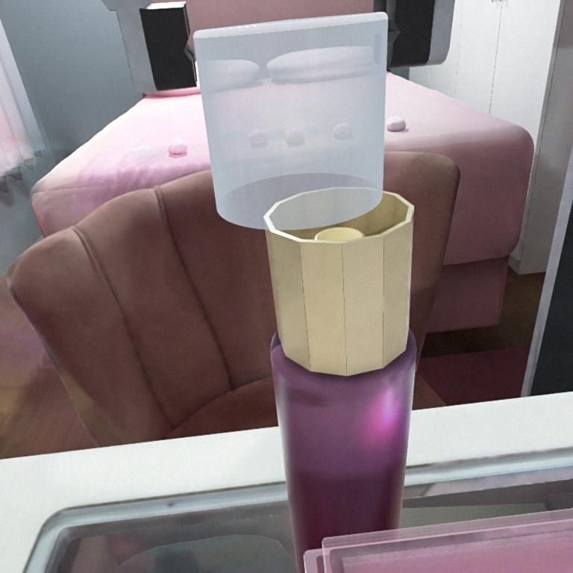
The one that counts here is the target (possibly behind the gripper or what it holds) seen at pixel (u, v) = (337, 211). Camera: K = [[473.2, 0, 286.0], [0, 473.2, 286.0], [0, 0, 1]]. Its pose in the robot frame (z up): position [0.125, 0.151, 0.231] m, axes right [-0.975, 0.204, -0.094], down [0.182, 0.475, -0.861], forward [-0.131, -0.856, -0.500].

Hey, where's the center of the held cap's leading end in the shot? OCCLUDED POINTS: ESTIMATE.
[298, 198]

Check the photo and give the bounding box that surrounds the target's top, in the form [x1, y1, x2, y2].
[265, 186, 413, 242]

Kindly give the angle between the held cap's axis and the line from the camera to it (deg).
71 degrees

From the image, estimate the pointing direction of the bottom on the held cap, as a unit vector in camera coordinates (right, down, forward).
[0.08, 0.87, 0.49]

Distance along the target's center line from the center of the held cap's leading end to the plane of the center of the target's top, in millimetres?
3.1 mm

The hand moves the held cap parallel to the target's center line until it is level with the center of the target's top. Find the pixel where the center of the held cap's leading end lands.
[299, 208]

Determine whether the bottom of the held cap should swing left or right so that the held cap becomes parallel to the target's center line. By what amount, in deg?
Right, 1 degree

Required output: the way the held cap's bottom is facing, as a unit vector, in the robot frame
[0.02, 0.01, -1.00]

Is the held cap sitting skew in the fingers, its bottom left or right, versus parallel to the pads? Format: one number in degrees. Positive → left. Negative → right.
0

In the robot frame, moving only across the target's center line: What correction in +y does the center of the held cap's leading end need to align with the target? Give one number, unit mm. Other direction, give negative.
7.3

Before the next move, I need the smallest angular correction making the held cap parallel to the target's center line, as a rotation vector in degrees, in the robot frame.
[0, 1, 0]

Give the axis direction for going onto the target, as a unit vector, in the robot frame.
[0.00, 0.00, -1.00]

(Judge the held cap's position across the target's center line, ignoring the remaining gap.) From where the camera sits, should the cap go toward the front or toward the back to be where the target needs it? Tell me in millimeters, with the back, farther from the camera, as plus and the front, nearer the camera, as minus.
-4.8 mm

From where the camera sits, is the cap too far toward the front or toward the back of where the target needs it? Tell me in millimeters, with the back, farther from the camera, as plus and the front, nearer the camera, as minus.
+4.8 mm
